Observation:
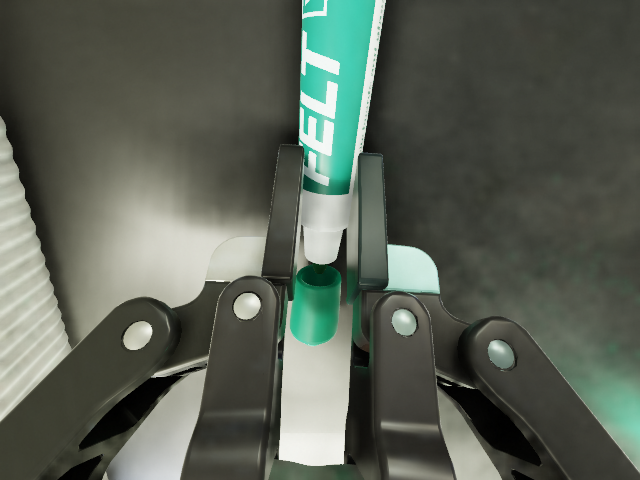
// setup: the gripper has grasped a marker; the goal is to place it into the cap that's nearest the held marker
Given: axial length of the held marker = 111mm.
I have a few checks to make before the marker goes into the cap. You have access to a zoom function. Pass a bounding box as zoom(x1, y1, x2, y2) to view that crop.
zoom(240, 170, 390, 320)
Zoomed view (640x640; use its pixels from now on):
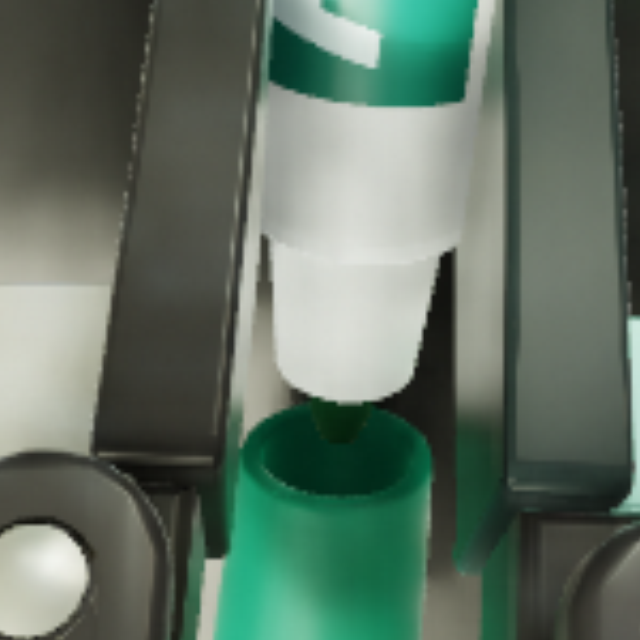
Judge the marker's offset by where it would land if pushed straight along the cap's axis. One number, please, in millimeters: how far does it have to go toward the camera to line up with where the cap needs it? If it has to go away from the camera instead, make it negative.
+2 mm
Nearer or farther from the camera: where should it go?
nearer
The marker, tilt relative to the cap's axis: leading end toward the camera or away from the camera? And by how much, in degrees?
5° away
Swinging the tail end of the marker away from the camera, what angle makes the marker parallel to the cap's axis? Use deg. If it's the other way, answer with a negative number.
+5
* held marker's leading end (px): (338, 435)
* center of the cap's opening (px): (338, 449)
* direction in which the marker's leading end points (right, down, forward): [-0.07, 0.86, 0.50]
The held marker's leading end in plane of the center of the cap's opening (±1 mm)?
yes
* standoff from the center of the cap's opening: 0 mm
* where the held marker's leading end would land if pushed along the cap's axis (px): (337, 439)
